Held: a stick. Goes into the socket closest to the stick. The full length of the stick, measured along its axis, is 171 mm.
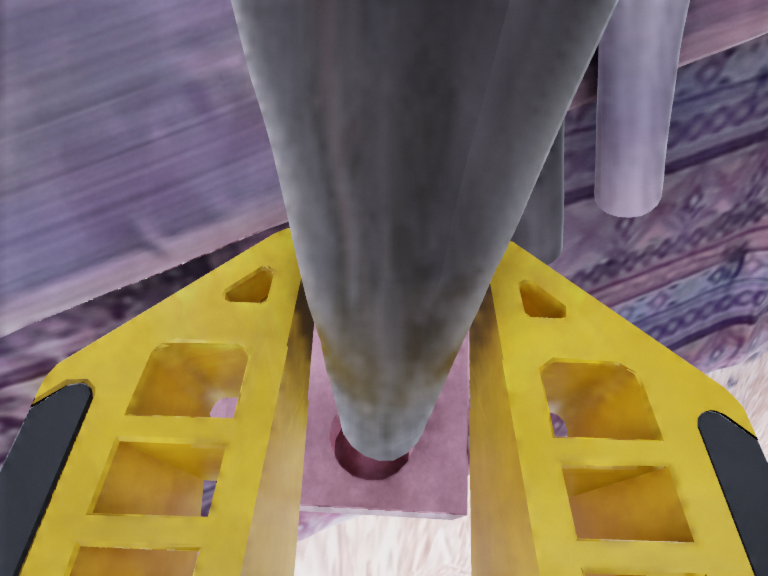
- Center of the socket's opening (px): [372, 436]
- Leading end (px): [382, 417]
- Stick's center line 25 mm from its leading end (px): [384, 398]
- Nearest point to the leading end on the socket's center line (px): [372, 428]
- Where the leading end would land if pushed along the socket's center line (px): [381, 426]
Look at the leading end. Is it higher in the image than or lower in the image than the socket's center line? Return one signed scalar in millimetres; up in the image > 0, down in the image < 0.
2.7
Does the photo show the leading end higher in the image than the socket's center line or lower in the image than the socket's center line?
Higher
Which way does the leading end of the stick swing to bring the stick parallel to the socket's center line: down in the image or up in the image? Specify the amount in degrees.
0.2° down
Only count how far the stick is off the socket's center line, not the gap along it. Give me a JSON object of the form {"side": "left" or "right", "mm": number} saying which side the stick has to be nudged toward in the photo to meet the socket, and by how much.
{"side": "left", "mm": 2.6}
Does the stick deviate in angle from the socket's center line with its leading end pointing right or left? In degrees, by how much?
0.4° right
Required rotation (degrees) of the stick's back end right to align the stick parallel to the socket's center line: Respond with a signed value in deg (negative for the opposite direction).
0.4
